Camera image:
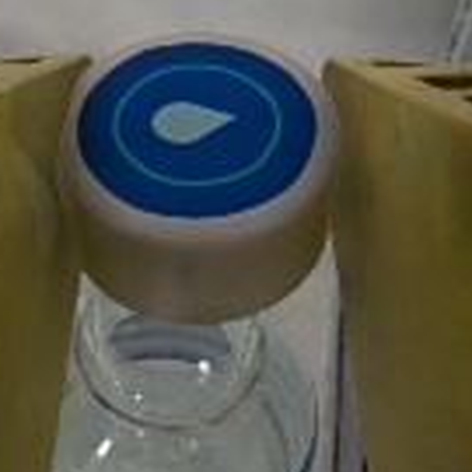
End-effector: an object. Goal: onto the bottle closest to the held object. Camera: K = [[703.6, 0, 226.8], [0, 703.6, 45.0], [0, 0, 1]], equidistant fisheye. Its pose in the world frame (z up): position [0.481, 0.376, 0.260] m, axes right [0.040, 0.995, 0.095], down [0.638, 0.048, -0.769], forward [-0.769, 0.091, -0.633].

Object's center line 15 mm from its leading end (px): [196, 121]
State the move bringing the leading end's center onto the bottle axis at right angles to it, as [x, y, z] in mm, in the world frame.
[-0.7, -2.0, 0.0]
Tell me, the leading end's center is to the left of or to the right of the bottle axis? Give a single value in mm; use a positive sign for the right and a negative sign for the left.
2.1
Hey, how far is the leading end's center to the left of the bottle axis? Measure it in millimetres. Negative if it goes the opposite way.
-2.1
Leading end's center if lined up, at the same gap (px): [180, 204]
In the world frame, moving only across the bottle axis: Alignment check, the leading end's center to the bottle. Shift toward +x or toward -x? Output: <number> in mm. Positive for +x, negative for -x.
-0.7
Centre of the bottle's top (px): [173, 299]
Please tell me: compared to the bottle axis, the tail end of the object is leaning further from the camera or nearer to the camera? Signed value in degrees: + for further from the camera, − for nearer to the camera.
-1
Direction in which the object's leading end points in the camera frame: [-0.02, 0.76, 0.65]
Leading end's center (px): [197, 209]
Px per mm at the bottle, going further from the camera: 6.0
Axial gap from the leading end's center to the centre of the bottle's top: 22.7 mm
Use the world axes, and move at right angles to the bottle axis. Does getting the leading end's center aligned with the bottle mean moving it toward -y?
Yes
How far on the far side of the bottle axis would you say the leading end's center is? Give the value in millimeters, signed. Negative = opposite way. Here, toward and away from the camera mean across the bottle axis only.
-0.5
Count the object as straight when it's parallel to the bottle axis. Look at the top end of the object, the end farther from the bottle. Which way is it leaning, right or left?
Left
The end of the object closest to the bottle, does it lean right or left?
It leans right.
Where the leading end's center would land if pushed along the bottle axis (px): [187, 303]
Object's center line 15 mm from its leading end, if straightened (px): [207, 120]
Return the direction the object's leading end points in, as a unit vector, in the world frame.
[-0.01, 0.07, -1.00]
